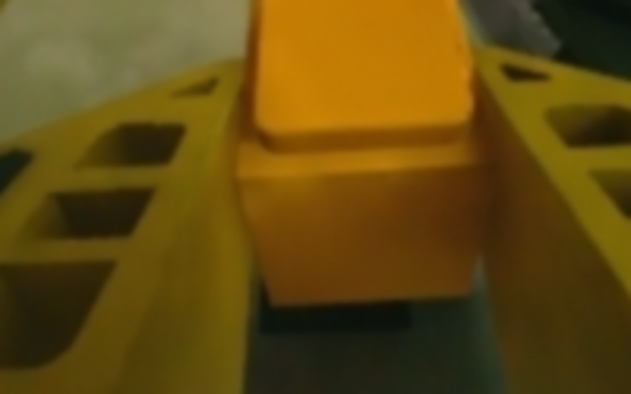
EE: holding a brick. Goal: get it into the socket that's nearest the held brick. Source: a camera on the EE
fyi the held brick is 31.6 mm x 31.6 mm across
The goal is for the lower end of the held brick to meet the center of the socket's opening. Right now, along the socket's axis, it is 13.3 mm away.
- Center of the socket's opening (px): (337, 233)
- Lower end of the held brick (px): (363, 205)
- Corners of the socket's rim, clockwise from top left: (256, 152), (411, 149), (431, 328), (249, 334)
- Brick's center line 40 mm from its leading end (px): (357, 58)
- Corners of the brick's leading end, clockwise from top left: (276, 133), (437, 124), (470, 296), (270, 307)
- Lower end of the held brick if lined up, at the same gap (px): (340, 215)
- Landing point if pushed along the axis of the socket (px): (358, 225)

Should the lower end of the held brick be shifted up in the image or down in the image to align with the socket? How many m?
Down, 0.0016 m

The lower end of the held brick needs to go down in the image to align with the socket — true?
Yes

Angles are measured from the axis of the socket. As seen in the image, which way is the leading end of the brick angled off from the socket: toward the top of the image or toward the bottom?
bottom

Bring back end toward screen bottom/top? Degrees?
Toward screen bottom, 13°

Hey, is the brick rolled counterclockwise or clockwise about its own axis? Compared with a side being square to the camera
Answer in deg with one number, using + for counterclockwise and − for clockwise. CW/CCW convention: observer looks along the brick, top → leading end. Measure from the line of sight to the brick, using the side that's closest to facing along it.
2

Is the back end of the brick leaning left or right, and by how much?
Left, 4°

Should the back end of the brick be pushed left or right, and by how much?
Right, 4°
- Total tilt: 13°
